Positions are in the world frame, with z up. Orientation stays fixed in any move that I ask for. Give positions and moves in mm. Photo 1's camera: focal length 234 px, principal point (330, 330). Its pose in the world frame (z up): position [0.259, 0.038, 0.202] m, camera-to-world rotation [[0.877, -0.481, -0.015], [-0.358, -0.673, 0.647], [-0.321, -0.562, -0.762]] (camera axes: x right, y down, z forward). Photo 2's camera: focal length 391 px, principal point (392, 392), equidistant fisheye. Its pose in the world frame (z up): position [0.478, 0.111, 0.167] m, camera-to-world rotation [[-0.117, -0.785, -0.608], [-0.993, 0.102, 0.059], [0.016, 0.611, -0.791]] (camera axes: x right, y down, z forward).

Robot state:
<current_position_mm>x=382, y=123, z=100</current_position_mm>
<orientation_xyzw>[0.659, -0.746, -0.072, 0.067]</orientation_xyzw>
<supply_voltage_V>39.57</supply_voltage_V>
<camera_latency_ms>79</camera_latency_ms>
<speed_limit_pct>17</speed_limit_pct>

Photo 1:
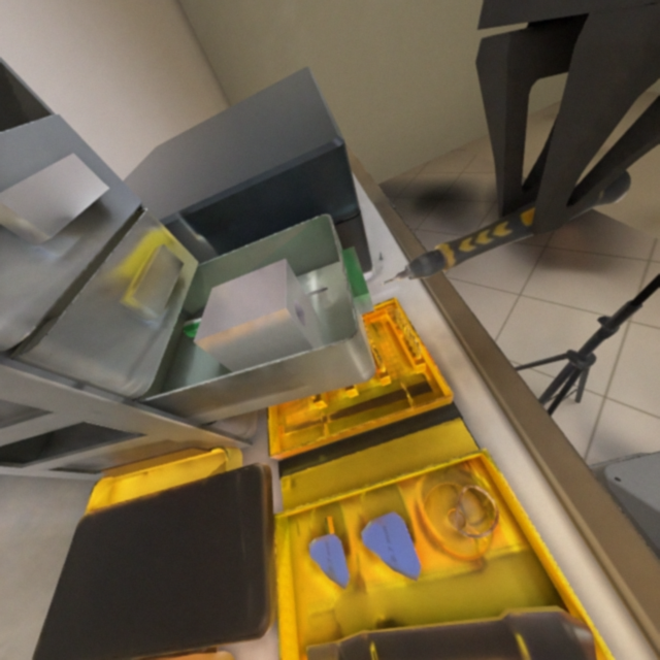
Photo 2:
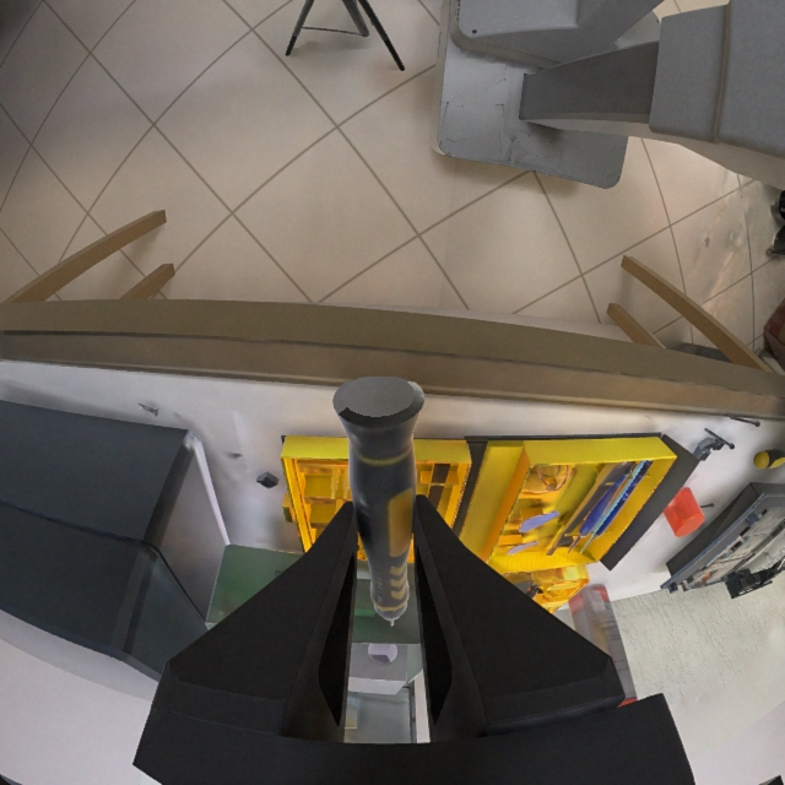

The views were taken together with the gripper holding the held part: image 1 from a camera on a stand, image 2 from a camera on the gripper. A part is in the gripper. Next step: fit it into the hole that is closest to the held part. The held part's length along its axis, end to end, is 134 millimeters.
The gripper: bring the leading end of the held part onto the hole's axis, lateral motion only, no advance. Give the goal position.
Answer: x=382, y=123, z=100
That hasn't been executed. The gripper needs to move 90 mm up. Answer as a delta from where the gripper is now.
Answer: x=0, y=0, z=90
